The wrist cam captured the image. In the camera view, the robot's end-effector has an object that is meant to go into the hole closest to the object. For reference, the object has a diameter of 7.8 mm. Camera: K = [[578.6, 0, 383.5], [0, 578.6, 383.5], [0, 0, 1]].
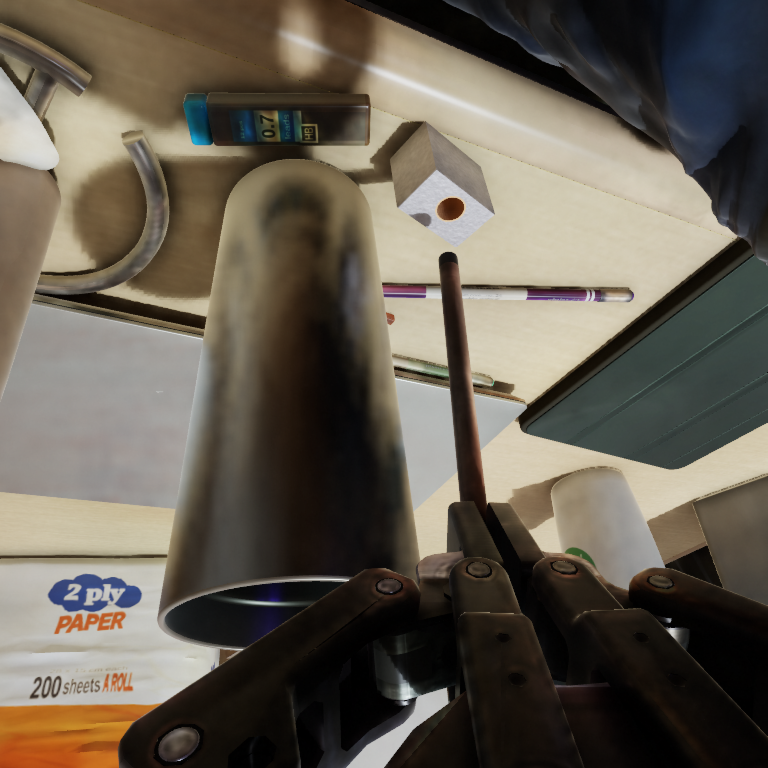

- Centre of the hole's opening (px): (450, 209)
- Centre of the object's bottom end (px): (447, 257)
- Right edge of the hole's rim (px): (464, 205)
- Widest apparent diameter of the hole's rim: 28 px
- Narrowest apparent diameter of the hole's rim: 22 px
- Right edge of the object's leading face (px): (457, 255)
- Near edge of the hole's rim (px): (448, 198)
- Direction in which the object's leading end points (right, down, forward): [-0.01, -0.81, 0.58]
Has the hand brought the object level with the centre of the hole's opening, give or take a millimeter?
No
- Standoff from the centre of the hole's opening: 2.5 cm
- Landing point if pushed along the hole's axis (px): (439, 218)
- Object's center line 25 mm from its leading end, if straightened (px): (457, 302)
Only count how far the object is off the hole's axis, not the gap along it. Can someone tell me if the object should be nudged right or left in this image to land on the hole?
It should be nudged right.
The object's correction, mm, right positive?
5 mm
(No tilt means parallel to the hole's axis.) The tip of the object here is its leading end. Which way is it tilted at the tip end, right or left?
right
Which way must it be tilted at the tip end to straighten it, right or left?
left
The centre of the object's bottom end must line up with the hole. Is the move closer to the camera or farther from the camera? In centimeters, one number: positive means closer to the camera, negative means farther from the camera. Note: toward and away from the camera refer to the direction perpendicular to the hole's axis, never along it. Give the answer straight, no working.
0.3
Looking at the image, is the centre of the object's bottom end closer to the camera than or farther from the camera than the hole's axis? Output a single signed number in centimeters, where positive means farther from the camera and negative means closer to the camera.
0.3
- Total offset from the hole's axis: 0.6 cm
